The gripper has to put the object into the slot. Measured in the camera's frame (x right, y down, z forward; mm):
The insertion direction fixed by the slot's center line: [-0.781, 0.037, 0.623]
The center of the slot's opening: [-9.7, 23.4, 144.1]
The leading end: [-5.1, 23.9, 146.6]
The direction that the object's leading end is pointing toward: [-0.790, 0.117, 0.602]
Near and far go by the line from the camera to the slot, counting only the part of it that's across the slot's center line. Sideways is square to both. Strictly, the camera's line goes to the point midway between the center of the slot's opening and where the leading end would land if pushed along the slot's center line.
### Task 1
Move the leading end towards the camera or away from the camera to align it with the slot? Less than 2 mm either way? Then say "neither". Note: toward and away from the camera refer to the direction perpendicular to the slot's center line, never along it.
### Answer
towards
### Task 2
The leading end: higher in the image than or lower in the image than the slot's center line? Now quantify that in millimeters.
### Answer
higher, 0.3 mm
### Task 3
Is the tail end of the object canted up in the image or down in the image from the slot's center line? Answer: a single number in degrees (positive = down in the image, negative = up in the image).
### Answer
-4.8
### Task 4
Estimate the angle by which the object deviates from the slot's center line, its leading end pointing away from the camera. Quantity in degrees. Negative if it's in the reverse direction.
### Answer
-0.4
